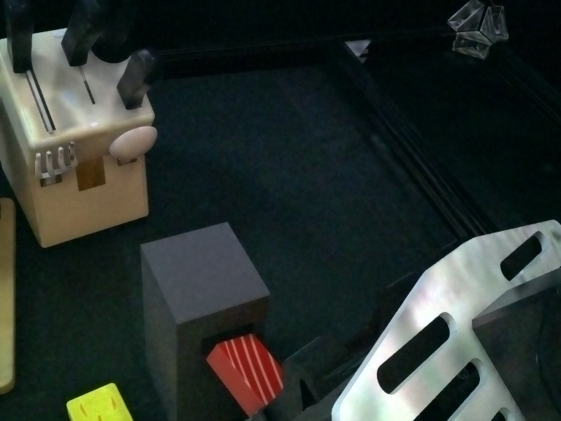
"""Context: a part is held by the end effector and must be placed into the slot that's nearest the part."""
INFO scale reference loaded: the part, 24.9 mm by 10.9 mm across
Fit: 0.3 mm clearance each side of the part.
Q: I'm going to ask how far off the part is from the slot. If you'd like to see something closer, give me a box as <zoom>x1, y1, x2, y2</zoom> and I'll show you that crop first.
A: <zoom>190, 290, 320, 420</zoom>
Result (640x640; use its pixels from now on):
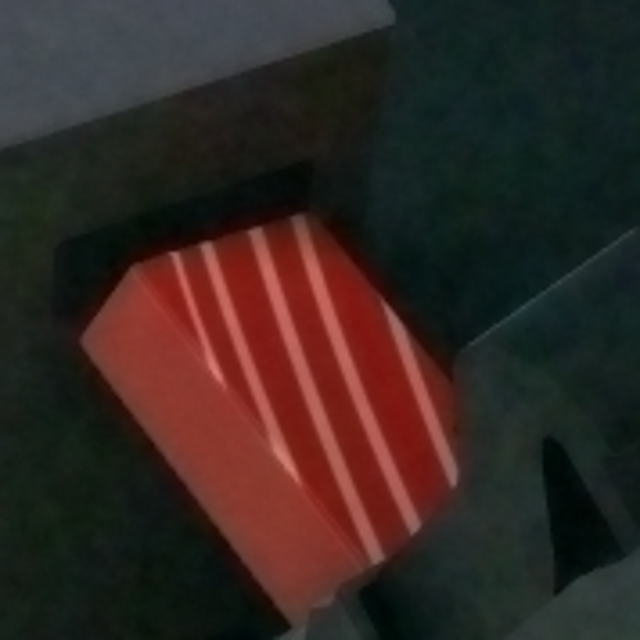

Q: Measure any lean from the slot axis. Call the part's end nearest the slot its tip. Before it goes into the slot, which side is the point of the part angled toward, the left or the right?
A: It's angled toward the left.

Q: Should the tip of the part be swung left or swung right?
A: It should be swung right.

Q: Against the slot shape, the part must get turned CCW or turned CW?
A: CCW

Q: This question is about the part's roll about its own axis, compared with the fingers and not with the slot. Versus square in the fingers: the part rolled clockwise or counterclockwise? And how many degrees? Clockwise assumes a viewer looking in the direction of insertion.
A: Clockwise, 13 deg

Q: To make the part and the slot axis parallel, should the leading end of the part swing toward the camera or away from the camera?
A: Away

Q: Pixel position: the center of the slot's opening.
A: [183, 237]

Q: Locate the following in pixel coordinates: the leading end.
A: [195, 271]

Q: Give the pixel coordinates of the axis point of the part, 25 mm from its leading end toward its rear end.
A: [361, 486]

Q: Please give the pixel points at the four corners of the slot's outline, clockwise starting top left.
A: [54, 243], [315, 156], [305, 231], [51, 319]

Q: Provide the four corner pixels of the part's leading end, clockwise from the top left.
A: [128, 259], [312, 205], [256, 282], [72, 341]

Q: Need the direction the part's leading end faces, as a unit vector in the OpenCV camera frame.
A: [-0.61, -0.66, 0.44]

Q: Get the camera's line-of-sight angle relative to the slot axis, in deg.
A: 59 deg

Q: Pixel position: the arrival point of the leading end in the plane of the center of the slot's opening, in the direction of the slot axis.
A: [178, 239]
